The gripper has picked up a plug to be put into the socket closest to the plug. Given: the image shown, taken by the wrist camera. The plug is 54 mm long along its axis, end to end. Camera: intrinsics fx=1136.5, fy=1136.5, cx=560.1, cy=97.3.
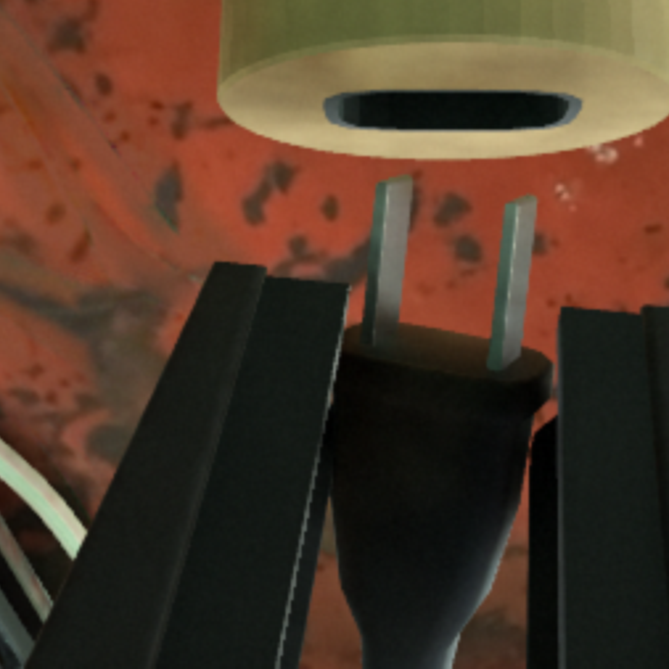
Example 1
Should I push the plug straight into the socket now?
Not yet. Tilt the plug's rear end 6° right and 20° closer to the camera, pivoting on its leading end. Move the plug 8.1 mm farther from the camera. Then slide it straight in.
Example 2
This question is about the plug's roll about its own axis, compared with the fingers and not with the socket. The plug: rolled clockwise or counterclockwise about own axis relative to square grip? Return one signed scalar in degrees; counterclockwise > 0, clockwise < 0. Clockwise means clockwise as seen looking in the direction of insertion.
21
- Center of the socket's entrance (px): (453, 111)
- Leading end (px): (457, 187)
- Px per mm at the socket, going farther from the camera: 2.4
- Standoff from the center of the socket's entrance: 9.7 mm
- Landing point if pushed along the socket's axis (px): (456, 91)
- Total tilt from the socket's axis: 21°
